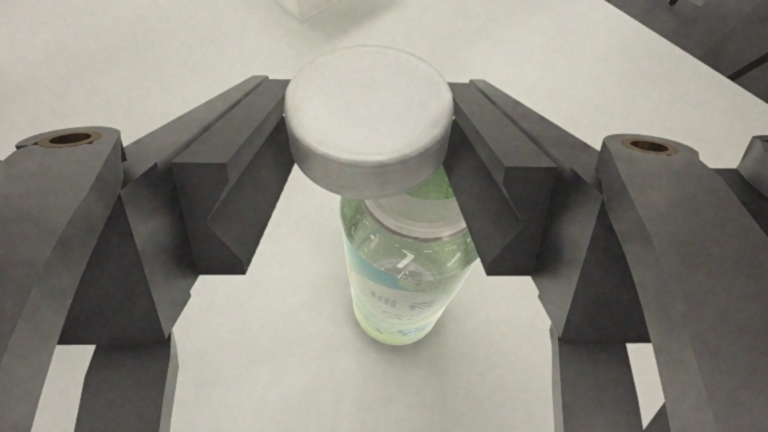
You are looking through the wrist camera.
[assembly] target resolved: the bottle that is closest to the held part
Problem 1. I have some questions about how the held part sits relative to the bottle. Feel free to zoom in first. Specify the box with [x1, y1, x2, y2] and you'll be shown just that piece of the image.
[170, 0, 580, 410]
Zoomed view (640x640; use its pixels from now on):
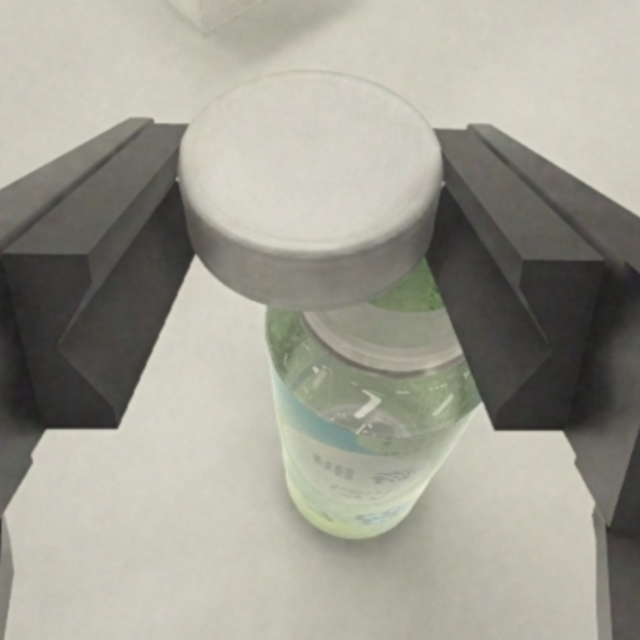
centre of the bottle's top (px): x=406, y=233
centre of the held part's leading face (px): x=311, y=210
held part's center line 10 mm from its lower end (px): x=311, y=165
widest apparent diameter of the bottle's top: 198 px
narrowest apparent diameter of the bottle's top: 163 px
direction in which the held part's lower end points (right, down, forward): [-0.03, 0.52, 0.85]
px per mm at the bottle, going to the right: 5.7
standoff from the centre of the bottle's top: 7.6 mm
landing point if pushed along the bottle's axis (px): x=311, y=236

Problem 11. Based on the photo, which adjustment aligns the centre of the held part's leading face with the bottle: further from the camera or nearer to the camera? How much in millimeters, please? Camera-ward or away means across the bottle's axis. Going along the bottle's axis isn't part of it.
further, 2.6 mm

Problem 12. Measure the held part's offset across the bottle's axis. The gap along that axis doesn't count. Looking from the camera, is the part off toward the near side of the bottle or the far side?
Near side

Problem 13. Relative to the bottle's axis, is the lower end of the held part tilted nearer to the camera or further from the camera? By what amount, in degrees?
nearer, 6.4°

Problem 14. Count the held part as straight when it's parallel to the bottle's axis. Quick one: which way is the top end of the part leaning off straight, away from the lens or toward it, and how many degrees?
Away from the lens, 6.4°

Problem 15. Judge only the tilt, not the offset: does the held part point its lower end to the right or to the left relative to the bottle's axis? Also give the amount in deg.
right, 0.5°
